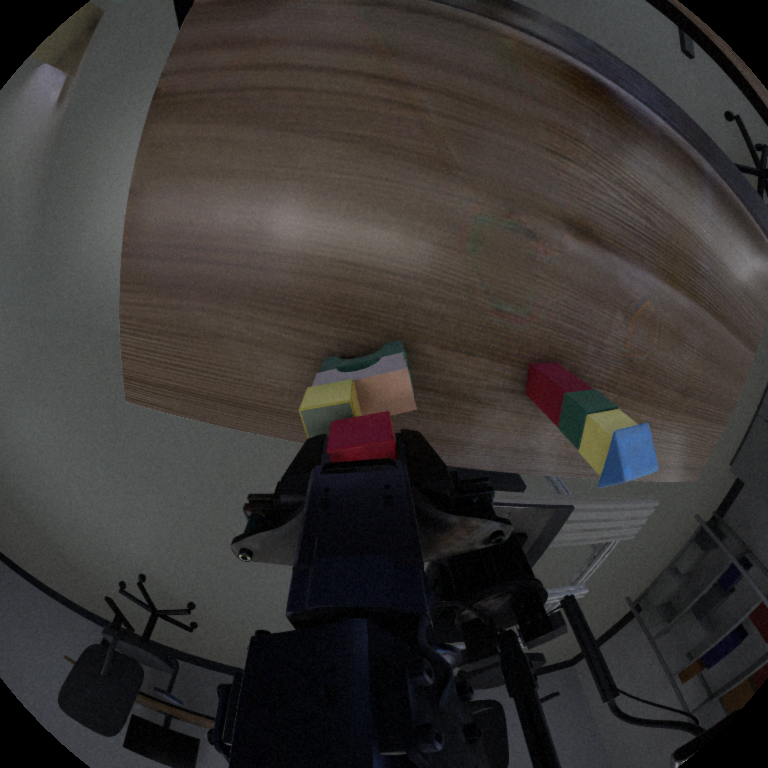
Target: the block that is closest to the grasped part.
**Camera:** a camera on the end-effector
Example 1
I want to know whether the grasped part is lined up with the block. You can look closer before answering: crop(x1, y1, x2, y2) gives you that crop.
crop(250, 270, 470, 490)
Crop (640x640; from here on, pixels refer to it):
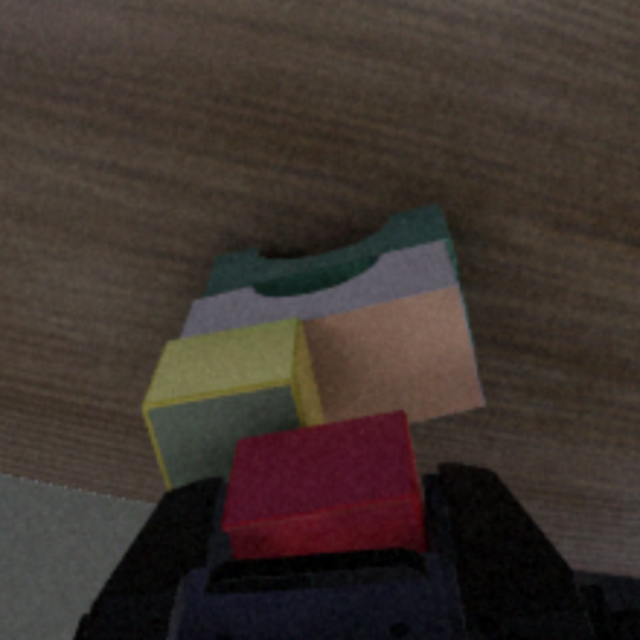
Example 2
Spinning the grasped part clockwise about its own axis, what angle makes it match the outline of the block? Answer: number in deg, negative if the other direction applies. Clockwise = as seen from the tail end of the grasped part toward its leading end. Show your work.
Across its leading end, its midline runs from x=254, y=504 to x=418, y=476
Matched to the block, that would run from x=254, y=504 to x=418, y=476
So it's rolled about 0°
So: 0
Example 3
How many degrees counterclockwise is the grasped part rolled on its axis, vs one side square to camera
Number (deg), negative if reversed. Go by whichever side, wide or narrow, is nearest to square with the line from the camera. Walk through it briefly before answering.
Across its leading end, its midline runs from x=254, y=504 to x=418, y=476
Square to the camera, that would run from x=252, y=490 to x=419, y=490
So it's rolled about 11° counterclockwise
So: +11
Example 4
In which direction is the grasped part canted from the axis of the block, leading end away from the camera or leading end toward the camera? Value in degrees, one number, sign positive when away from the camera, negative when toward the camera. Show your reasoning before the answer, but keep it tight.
Leading end at x=336, y=490
10 mm back along its center line: x=336, y=520
If it were straight, that would be at x=336, y=521
The difference has a component of 1.5 px toward the camera
At about 4.76 px/mm, that's 1.5 / 4.76 = 0.3 mm
Its tail end leans asin(0.3 / 10) = 2° that way, so its leading end points away from the camera
So: +2
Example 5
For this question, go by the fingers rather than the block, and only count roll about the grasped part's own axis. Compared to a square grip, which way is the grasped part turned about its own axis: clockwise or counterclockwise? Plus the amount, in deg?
Counterclockwise, 6 degrees
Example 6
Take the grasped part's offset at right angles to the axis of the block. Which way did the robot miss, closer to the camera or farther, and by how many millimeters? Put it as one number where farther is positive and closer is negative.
+1.0 mm
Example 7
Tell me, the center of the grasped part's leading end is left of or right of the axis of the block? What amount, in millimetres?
Right, 18.8 mm
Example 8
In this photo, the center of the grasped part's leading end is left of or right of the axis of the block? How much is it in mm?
Right, 18.8 mm
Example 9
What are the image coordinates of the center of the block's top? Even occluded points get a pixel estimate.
x=235, y=462
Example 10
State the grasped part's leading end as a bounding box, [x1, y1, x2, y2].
[235, 407, 430, 566]
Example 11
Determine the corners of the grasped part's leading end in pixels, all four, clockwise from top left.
x=235, y=437, x=405, y=407, x=430, y=540, x=272, y=566
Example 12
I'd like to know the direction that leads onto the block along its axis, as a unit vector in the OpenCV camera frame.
[-0.05, -0.39, 0.92]
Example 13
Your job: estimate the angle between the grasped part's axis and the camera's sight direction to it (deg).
31 degrees
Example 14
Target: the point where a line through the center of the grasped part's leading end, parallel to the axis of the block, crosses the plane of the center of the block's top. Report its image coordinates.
x=335, y=476
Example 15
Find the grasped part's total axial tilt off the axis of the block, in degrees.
2 degrees
